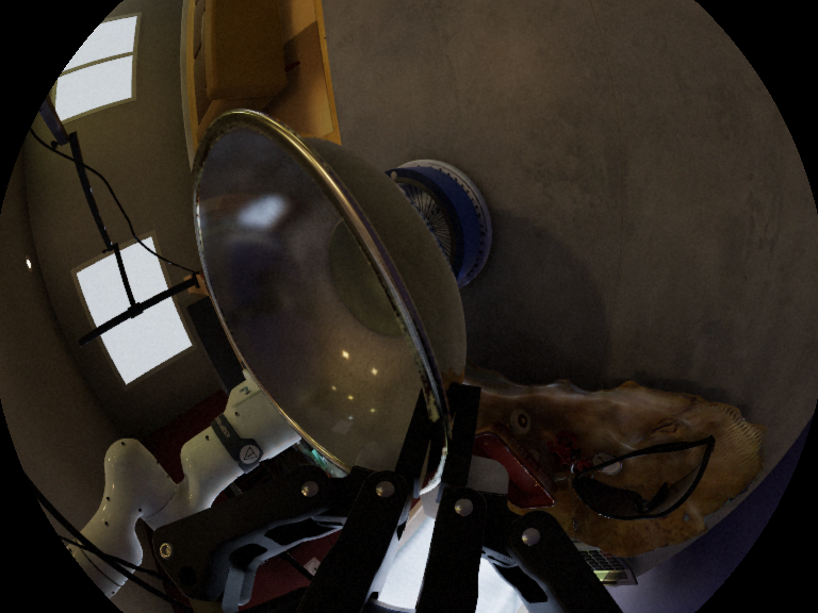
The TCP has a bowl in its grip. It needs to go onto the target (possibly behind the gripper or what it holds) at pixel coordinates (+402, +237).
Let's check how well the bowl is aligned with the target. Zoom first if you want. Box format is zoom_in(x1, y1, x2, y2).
zoom_in(210, 30, 560, 380)
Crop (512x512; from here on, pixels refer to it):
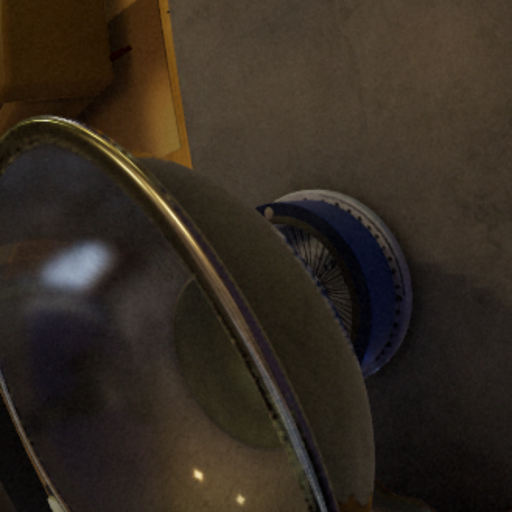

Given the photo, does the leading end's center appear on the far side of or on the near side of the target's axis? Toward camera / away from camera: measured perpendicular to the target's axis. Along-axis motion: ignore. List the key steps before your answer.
Leading end at (236, 364), target at (281, 303)
Gap along the axis ≈ 35.4 mm
Pushed straight on, it lands at (287, 338)
Its miss has a component of 8.9 px to the far side
Scale that way ≈ 1.56 px/mm
Offset = 8.9 / 1.56 = 5.7 mm
=> Far side

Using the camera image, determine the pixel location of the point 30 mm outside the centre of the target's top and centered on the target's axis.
(237, 321)

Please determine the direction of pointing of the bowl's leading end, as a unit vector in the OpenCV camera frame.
[0.60, -0.43, 0.68]

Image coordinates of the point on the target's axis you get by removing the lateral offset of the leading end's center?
(228, 325)
